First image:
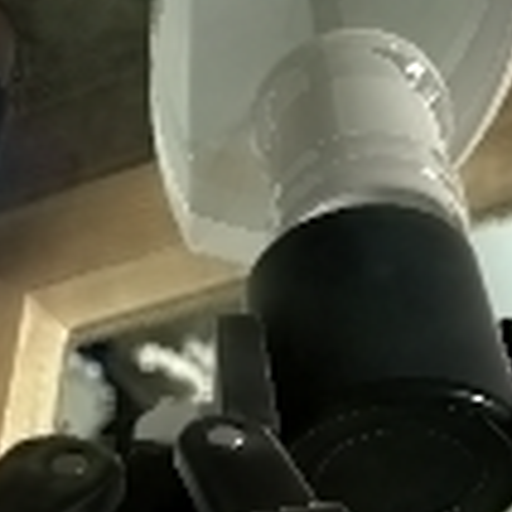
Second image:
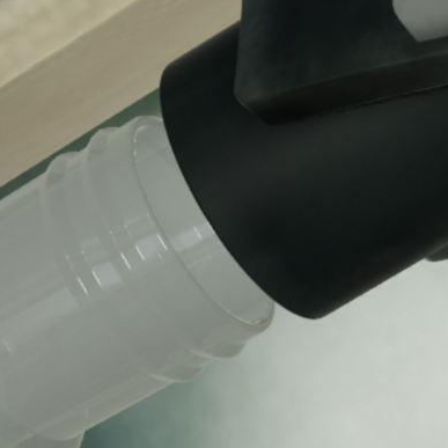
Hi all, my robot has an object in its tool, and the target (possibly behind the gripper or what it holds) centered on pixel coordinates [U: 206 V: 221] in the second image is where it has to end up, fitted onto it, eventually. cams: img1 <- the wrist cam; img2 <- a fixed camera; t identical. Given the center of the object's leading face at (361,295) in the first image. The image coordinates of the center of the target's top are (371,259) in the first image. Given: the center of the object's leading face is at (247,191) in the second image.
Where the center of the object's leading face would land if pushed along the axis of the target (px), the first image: (357,270)
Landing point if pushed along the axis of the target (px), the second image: (210,213)
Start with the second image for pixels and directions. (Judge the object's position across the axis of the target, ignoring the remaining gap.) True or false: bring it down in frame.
True
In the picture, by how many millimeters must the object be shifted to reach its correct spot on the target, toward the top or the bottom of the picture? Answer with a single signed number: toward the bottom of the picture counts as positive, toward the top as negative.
+0.7 mm
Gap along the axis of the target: 6.3 mm
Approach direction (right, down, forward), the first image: [-0.01, -0.70, 0.71]
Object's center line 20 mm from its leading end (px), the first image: (376,379)
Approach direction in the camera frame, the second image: [-0.85, 0.47, 0.25]
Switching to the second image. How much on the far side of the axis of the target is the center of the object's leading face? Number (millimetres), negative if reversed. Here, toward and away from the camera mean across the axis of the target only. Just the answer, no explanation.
+3.5
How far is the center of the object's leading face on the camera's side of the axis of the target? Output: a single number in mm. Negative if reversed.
-3.5
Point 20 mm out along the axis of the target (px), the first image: (386,340)
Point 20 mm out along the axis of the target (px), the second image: (325,151)
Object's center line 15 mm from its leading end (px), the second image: (336,138)
